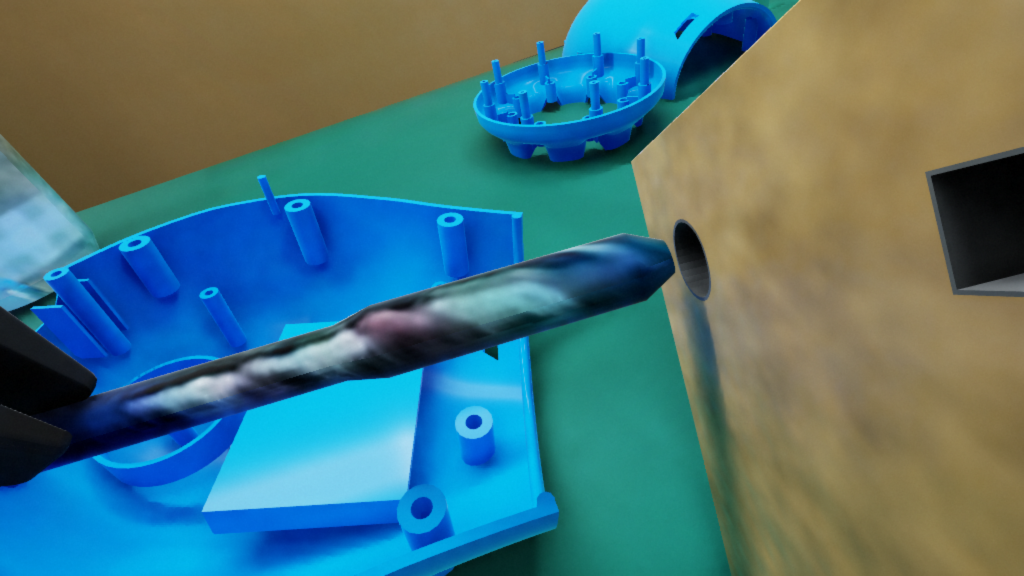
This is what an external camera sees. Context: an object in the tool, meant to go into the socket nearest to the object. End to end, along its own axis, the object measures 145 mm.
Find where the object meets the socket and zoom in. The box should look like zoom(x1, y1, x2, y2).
zoom(460, 130, 770, 440)
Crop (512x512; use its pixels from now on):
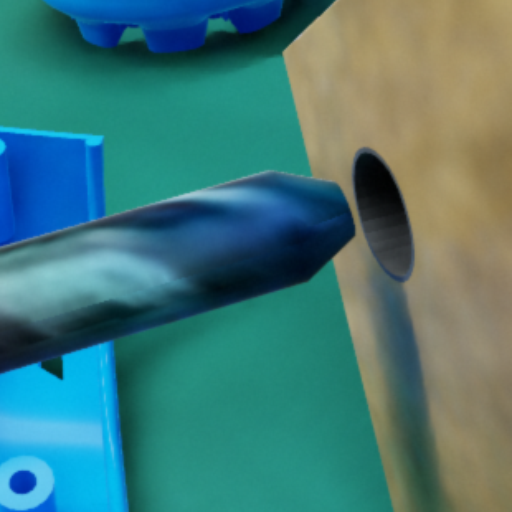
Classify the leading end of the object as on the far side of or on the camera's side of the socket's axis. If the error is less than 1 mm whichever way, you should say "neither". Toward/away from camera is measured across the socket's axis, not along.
neither
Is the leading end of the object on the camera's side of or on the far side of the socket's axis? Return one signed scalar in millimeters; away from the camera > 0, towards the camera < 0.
0.7
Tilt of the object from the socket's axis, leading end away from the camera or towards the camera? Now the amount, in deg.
3° towards
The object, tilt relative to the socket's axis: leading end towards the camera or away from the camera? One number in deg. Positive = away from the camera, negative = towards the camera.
-3
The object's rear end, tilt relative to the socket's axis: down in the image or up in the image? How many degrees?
2° down
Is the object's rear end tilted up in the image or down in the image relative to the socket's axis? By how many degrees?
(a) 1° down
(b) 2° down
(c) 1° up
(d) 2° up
b
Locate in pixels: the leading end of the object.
(344, 208)
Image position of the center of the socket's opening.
(381, 214)
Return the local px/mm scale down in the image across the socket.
10.0
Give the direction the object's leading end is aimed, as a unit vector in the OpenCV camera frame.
[0.96, -0.28, -0.05]
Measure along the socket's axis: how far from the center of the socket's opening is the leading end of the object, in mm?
3.2 mm
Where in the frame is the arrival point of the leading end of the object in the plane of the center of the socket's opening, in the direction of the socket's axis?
(375, 201)
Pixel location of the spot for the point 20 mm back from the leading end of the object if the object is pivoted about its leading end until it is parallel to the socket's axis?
(152, 257)
